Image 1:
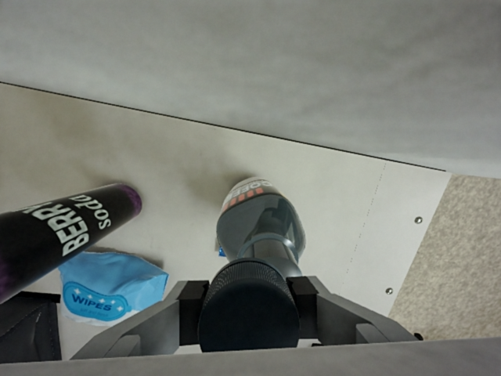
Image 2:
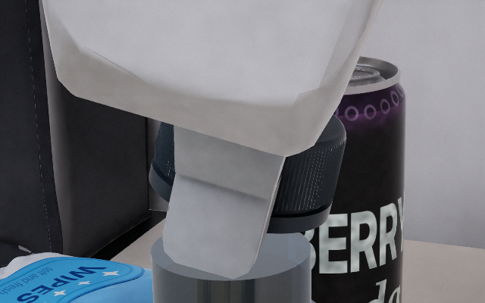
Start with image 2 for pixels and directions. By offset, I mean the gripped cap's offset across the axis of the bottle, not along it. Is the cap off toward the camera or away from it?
away
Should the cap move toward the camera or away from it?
toward
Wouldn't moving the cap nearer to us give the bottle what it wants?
Yes
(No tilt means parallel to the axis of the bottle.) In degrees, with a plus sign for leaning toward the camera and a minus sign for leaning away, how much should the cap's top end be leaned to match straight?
-3°
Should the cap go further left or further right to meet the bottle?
left
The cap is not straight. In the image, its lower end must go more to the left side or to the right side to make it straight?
right
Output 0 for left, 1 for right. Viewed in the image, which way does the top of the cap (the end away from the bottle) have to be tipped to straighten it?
0
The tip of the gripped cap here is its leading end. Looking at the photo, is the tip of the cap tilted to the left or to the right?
To the left.
